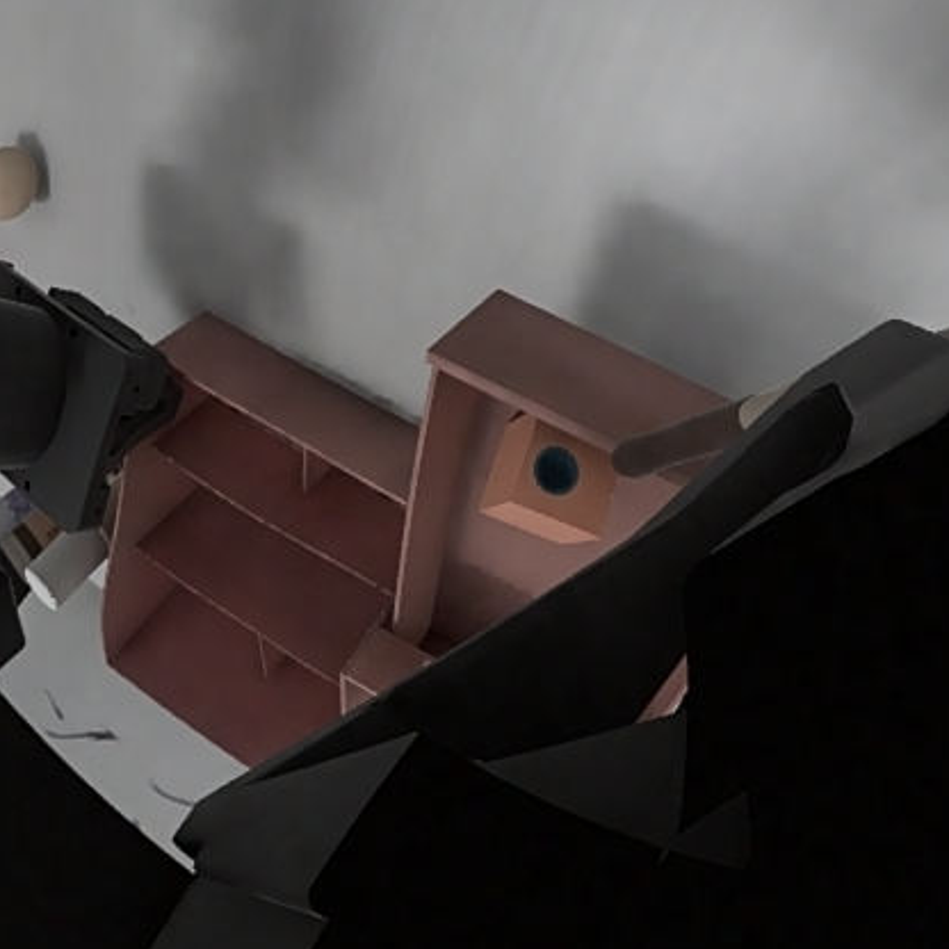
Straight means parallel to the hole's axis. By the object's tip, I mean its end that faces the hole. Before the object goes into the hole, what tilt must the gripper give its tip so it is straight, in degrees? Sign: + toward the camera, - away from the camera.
+5°
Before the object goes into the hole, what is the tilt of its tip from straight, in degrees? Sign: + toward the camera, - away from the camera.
-5°
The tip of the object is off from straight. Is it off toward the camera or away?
away
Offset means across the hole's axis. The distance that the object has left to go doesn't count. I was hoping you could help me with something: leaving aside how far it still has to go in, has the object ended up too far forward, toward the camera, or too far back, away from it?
back
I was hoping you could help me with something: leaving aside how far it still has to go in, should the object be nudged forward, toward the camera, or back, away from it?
forward
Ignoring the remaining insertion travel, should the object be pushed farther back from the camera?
No.
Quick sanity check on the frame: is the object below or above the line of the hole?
Below
